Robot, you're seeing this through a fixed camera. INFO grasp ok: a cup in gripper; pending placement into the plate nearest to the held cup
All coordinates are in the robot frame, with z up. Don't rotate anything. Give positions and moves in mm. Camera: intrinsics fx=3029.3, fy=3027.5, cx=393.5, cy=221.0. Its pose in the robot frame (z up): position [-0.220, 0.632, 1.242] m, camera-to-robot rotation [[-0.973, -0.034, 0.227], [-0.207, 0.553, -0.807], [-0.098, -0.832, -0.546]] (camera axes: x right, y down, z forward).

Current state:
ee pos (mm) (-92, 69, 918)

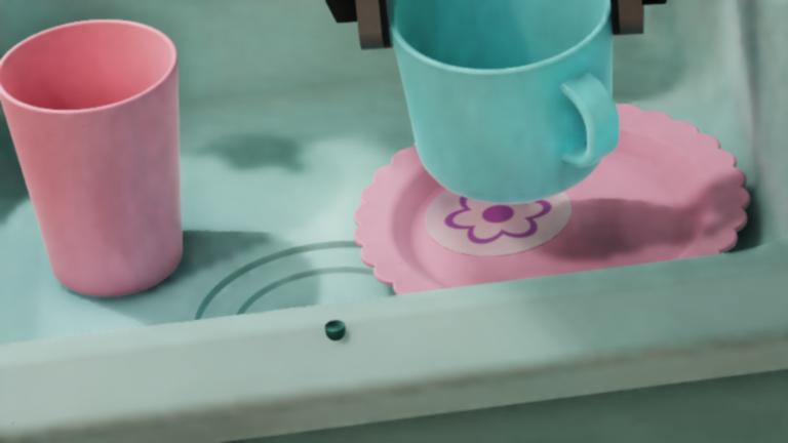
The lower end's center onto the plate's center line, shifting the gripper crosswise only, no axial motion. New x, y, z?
(-96, 64, 918)
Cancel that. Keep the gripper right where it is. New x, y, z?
(-92, 69, 918)
